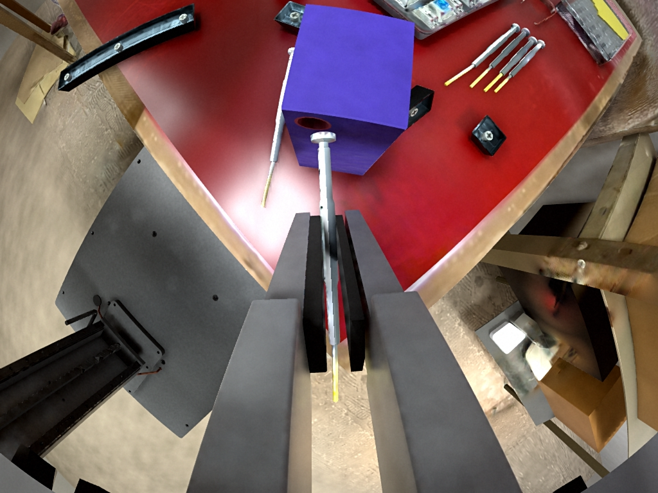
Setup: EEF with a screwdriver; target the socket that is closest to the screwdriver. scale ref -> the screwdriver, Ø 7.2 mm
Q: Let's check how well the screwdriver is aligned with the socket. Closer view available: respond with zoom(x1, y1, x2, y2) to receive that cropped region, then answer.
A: zoom(250, 100, 430, 280)
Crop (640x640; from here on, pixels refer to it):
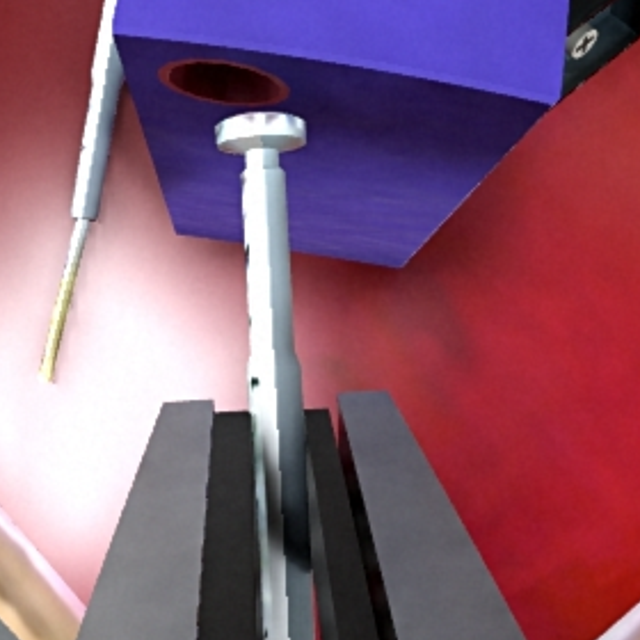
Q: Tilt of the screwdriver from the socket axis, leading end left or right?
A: left
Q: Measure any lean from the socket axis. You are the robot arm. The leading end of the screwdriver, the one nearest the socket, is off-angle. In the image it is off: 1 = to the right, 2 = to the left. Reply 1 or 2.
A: 2
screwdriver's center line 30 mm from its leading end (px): (279, 493)
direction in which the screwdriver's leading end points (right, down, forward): [-0.05, -0.99, -0.14]
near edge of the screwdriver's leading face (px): (263, 109)
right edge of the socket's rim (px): (280, 92)
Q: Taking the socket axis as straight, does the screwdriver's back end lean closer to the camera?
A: no
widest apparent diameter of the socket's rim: 114 px
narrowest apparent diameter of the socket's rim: 37 px
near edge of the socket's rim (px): (225, 64)
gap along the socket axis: 3 mm
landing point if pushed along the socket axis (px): (265, 90)
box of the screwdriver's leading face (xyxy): [216, 109, 304, 131]
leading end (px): (260, 120)
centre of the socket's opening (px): (223, 83)
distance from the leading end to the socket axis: 3 mm
